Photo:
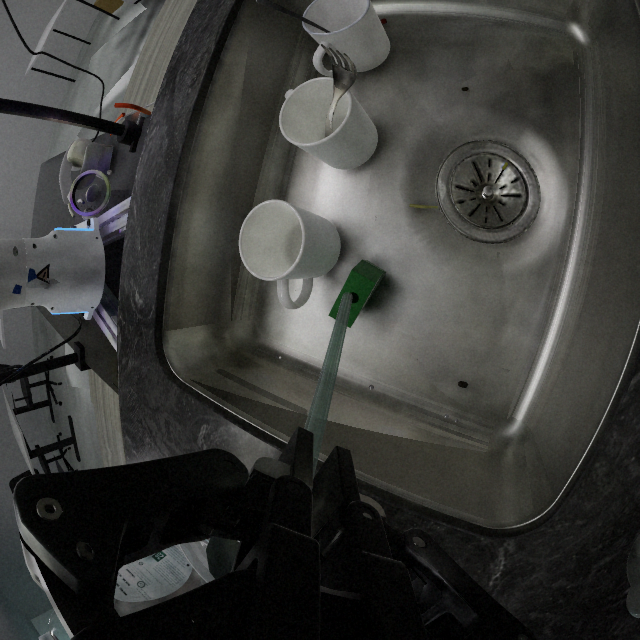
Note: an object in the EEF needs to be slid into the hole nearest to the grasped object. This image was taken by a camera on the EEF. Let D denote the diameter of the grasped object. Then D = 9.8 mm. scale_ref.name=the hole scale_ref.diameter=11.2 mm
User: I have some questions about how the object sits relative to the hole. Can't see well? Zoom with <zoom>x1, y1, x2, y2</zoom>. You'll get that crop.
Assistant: <zoom>300, 230, 400, 330</zoom>
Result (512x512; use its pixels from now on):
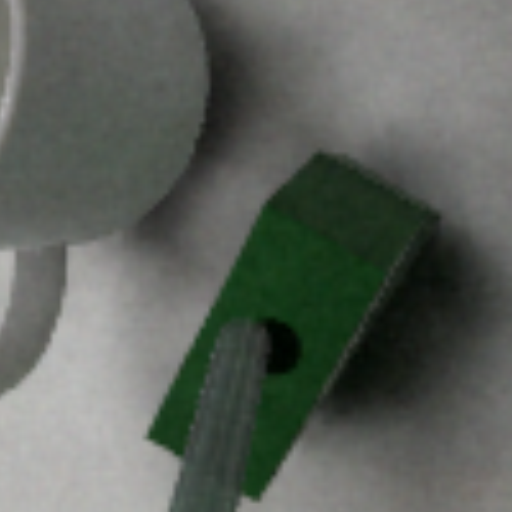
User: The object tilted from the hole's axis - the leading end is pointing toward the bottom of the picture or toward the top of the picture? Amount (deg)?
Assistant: 2 degrees up
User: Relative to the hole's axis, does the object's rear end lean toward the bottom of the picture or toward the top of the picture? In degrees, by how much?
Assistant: 2 degrees down
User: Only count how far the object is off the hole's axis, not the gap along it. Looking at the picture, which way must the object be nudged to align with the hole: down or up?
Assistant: Down
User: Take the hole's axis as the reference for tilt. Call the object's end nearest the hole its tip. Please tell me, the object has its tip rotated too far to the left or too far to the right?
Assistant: Too far to the left.
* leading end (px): (243, 343)
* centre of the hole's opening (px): (271, 347)
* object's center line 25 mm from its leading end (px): (230, 398)
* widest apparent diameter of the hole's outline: 61 px
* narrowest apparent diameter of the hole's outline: 55 px
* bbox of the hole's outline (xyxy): [242, 318, 301, 376]
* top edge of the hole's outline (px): (273, 319)
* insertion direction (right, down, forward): [0.35, -0.39, 0.85]
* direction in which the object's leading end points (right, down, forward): [0.17, -0.44, 0.88]
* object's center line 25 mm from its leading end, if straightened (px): (203, 391)
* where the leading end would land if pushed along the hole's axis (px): (249, 335)
